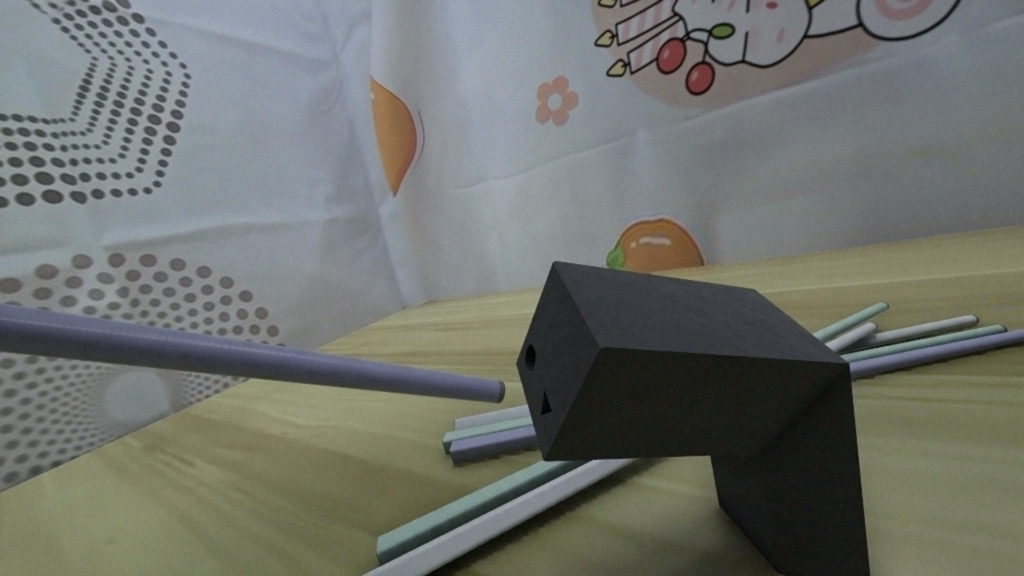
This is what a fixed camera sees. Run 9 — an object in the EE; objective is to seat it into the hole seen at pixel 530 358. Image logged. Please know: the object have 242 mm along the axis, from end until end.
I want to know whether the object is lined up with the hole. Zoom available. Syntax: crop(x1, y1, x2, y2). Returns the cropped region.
crop(280, 220, 620, 560)
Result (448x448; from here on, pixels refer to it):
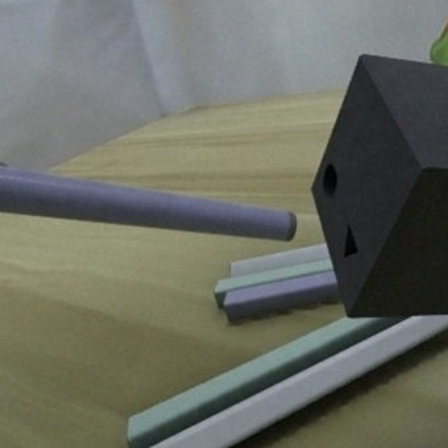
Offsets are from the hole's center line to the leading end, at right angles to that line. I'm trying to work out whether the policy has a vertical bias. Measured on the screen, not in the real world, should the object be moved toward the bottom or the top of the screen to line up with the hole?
Top
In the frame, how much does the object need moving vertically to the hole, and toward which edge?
6.7 mm, toward the top edge
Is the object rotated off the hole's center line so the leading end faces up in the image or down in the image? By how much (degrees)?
Down, 6°
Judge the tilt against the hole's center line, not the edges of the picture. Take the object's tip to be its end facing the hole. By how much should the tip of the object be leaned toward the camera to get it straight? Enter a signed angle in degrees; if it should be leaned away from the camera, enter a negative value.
3°
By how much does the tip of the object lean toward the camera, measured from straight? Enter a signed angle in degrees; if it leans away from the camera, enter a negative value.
-3°
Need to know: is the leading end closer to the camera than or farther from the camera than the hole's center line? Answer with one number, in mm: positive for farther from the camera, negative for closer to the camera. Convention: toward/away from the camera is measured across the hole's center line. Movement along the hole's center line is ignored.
-8.8
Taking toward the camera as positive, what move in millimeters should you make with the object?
-8.8 mm
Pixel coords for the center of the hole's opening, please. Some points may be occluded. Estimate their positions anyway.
(329, 182)
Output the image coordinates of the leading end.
(292, 227)
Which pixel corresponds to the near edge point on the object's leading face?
(297, 228)
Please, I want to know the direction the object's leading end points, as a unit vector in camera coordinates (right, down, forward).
[0.92, 0.21, 0.33]
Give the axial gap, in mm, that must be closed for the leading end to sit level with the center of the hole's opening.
8.8 mm
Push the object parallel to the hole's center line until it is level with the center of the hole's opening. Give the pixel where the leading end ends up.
(351, 228)
